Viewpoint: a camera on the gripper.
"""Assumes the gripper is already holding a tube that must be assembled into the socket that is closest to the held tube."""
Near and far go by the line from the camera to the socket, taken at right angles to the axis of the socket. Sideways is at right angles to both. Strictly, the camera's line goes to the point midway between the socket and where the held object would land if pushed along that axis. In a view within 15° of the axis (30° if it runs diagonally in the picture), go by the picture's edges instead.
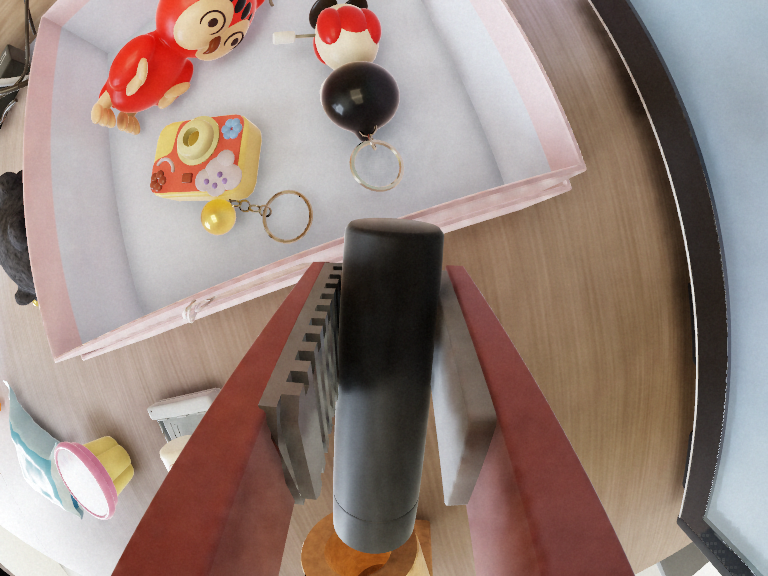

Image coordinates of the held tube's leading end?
(373, 521)

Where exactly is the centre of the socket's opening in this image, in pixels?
(357, 548)

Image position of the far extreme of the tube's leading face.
(359, 493)

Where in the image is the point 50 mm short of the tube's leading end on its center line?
(383, 391)

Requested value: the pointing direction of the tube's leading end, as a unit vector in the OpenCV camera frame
[-0.06, 0.94, 0.33]

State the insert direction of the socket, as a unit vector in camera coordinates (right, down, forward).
[0.20, 0.93, 0.31]

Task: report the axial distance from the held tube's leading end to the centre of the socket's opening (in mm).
22.5 mm

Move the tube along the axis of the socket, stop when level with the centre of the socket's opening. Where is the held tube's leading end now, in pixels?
(388, 554)

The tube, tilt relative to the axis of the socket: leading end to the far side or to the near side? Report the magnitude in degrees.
Far side, 7°

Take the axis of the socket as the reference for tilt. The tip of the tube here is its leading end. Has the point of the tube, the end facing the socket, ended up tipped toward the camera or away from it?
Away from it

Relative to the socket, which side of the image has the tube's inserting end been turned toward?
Left

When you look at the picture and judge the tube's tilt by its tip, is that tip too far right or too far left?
The tip is too far left.

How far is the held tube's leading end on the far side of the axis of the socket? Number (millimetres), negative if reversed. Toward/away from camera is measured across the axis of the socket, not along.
-7.5
